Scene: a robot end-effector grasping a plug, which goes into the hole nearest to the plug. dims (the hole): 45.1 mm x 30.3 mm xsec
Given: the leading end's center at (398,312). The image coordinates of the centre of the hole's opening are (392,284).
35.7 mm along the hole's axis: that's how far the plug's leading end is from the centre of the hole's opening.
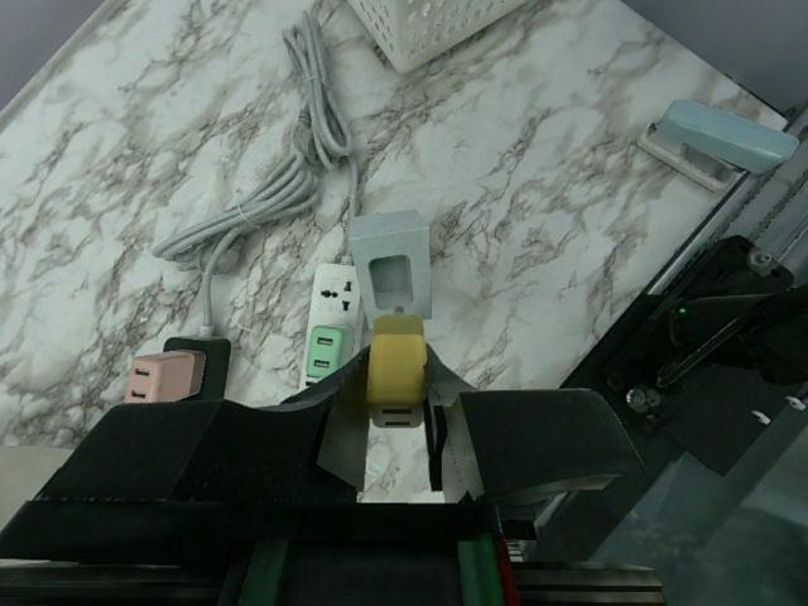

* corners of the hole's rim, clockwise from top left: (366,259), (409,253), (413,305), (376,311)
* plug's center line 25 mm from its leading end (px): (398,347)
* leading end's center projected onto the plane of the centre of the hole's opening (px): (392,284)
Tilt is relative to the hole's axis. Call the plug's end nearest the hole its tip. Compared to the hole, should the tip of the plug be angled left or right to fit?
Left.
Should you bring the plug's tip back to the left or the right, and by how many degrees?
The left, 10°
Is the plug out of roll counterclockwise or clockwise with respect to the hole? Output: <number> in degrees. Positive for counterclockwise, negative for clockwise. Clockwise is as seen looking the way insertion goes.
-6
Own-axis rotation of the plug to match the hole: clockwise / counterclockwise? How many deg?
6° counterclockwise
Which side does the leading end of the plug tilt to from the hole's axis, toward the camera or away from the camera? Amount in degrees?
12° toward
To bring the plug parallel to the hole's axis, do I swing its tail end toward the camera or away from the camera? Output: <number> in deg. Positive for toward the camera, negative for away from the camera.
12
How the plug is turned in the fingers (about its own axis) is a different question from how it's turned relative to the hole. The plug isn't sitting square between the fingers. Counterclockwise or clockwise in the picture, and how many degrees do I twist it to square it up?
Counterclockwise, 6°
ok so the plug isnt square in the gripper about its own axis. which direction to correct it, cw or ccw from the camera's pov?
ccw
